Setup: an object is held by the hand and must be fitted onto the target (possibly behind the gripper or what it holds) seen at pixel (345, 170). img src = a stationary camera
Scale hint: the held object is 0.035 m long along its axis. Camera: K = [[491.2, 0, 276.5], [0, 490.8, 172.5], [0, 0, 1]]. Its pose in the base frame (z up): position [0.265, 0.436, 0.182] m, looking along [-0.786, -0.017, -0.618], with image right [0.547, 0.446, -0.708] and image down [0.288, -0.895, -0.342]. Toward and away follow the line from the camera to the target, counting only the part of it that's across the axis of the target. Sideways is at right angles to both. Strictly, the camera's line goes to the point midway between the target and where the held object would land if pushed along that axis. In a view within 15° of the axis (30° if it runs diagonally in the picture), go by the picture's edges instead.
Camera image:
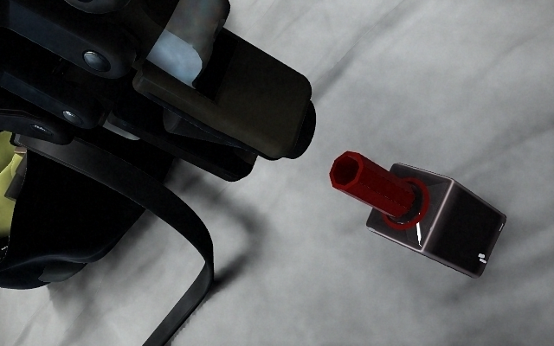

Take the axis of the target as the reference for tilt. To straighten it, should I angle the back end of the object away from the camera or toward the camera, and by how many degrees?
Toward the camera, 6 degrees
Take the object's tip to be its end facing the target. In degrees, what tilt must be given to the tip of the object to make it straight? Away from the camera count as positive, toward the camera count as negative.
+6°
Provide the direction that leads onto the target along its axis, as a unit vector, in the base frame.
[0.00, 0.00, -1.00]
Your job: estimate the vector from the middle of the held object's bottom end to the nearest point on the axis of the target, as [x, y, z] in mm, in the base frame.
[0.3, -3.6, 0.0]
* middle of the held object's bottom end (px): [298, 128]
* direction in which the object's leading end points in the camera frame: [0.85, 0.17, 0.49]
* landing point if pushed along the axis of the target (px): [350, 159]
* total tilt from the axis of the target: 15°
